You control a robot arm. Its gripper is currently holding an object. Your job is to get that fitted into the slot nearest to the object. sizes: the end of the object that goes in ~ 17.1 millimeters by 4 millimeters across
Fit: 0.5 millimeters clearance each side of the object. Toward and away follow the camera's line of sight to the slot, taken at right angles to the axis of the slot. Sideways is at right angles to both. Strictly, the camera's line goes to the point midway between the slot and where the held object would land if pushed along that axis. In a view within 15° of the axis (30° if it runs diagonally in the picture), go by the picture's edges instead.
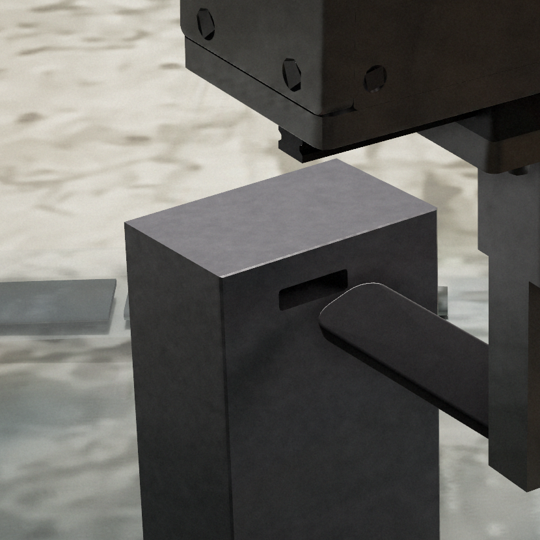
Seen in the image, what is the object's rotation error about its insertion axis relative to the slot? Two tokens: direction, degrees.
anticlockwise 19
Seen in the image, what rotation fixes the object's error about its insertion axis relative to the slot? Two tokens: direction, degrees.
clockwise 19
